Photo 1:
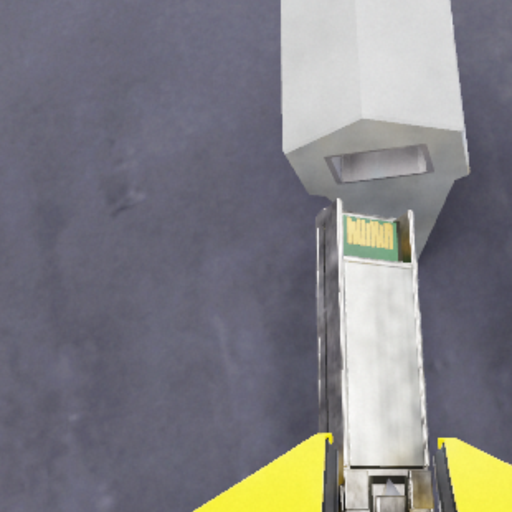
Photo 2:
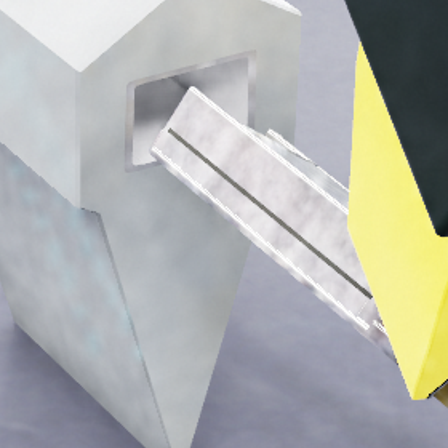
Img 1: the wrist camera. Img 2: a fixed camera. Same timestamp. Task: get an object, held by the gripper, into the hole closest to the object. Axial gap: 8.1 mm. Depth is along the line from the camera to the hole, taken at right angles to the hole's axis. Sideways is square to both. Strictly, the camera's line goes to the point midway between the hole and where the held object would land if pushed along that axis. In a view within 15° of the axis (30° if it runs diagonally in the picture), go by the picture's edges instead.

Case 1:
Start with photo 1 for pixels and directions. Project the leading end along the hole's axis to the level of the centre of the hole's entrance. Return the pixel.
(361, 164)
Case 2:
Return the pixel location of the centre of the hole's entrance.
(380, 164)
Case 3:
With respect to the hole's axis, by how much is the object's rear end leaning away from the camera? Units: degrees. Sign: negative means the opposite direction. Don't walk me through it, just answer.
0
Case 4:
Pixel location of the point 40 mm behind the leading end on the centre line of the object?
(375, 473)
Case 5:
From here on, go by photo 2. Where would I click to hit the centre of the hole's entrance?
(191, 111)
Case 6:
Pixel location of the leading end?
(208, 138)
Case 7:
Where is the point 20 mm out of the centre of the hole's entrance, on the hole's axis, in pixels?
(291, 189)
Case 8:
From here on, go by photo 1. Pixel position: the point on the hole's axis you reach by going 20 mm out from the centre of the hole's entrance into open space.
(388, 281)
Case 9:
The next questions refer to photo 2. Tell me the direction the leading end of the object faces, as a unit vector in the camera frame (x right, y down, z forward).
[-0.50, -0.54, 0.68]
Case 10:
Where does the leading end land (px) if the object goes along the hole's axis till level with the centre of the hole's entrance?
(169, 108)
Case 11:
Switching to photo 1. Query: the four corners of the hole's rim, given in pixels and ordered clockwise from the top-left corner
(329, 157), (421, 145), (428, 171), (342, 182)
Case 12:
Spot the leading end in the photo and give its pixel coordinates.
(364, 209)
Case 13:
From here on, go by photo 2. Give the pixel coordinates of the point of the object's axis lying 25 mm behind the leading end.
(336, 243)
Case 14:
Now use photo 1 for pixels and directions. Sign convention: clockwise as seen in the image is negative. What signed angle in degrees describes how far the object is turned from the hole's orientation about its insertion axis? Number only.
-37
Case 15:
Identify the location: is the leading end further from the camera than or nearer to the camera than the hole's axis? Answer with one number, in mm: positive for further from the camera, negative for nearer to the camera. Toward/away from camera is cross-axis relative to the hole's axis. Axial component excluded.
-0.7
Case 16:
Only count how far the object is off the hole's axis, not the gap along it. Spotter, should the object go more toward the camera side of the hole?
No
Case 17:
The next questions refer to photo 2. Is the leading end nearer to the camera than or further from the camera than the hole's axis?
Nearer
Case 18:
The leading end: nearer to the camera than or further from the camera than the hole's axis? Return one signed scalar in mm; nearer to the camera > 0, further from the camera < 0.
2.9
